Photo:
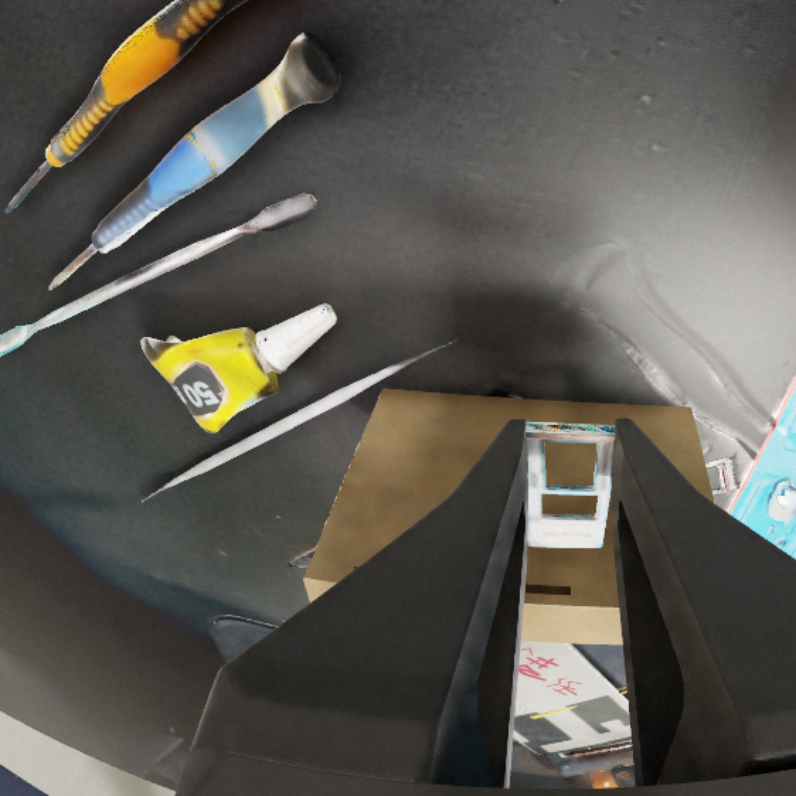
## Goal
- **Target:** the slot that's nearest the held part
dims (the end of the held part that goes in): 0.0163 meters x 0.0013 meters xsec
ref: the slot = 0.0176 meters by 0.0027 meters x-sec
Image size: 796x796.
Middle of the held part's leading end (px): (564, 546)
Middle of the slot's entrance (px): (532, 589)
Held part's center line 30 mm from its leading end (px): (572, 455)
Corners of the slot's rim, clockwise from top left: (494, 582), (570, 586), (570, 595), (493, 590)
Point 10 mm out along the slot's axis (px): (534, 561)
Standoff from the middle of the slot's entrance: 1.65 cm
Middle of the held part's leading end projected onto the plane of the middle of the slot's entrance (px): (559, 592)
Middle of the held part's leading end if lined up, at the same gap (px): (535, 542)

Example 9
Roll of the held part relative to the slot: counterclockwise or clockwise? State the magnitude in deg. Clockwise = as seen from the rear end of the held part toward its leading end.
Counterclockwise, 1 degree

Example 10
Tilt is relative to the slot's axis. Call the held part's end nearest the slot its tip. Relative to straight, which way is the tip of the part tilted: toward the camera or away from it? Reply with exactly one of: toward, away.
away

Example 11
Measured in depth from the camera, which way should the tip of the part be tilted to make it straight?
Toward the camera

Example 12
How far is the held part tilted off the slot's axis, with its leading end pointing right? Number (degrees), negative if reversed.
1
